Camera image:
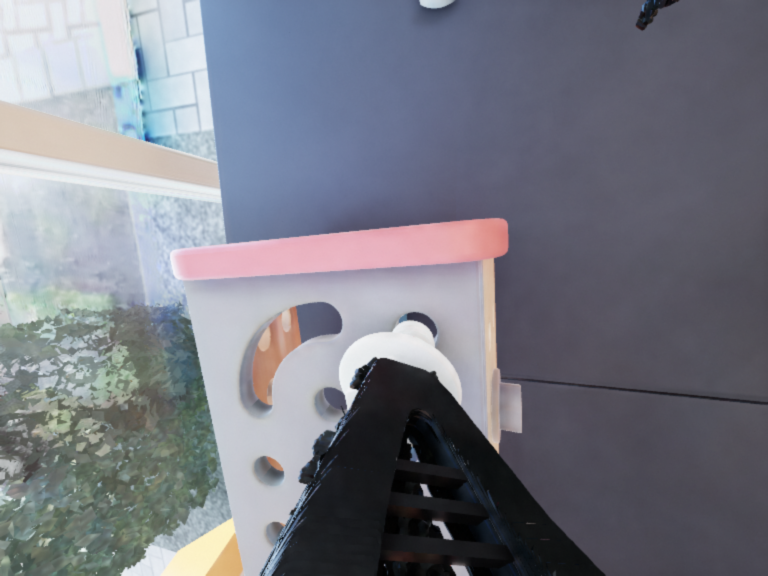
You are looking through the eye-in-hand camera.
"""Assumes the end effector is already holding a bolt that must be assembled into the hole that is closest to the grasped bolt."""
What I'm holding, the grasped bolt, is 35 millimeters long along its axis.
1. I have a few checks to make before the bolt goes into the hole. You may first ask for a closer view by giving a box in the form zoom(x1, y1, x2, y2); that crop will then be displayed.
zoom(360, 290, 460, 390)
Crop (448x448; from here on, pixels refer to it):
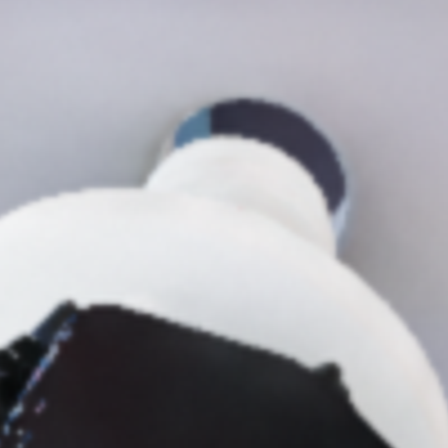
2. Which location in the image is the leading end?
(242, 204)
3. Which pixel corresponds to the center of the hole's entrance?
(248, 195)
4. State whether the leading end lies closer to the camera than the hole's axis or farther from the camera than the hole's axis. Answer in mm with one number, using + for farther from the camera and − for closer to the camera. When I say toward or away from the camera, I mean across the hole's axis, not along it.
-0.2
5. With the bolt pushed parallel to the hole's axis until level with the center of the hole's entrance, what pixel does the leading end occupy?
(247, 191)
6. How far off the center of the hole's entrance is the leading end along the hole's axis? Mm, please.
3.0 mm
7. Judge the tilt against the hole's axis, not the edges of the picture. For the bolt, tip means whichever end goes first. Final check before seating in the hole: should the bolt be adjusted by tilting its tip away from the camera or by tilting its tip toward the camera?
It should be adjusted by tilting its tip 14° away from the camera.
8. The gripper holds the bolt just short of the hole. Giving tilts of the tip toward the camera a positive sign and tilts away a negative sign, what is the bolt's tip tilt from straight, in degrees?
+14°
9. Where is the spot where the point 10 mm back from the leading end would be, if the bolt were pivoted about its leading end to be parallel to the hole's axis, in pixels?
(222, 253)
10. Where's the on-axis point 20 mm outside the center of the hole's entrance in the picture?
(207, 298)
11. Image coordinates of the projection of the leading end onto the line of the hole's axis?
(243, 208)
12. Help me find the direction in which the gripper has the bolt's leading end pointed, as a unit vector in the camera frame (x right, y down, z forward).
[0.28, -0.41, 0.87]
